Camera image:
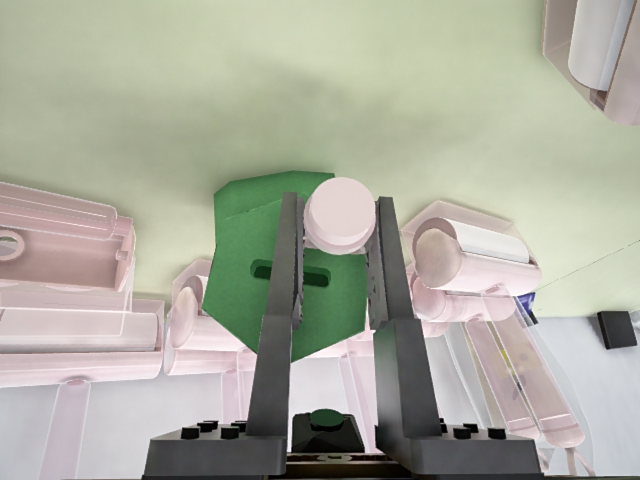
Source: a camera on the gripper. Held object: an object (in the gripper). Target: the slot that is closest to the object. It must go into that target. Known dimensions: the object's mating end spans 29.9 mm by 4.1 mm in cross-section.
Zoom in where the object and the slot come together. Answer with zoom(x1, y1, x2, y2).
zoom(150, 30, 440, 320)
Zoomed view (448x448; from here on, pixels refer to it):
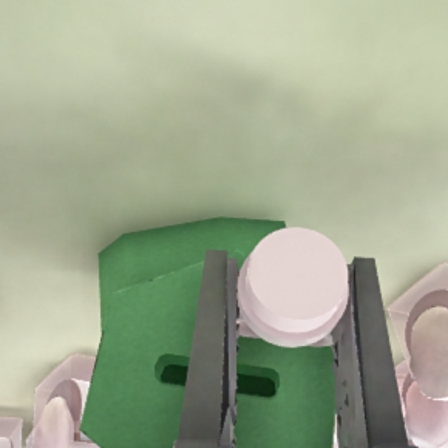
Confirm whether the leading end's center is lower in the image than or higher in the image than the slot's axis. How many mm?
Higher, 8.5 mm
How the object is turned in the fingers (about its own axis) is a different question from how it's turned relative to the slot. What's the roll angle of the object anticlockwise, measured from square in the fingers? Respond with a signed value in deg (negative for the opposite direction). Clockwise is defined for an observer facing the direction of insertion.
-7
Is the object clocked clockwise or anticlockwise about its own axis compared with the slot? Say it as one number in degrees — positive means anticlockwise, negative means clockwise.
0
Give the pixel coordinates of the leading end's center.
(277, 336)
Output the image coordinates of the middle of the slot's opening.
(217, 375)
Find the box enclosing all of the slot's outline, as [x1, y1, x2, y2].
[154, 354, 280, 397]
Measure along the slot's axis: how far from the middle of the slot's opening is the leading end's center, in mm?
Can't tell exactly when looking along the axis: probably 0 to 13 mm. A side view would help.
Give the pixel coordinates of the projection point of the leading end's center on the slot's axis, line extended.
(216, 367)
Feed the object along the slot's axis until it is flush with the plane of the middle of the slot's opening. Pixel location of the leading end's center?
(273, 345)
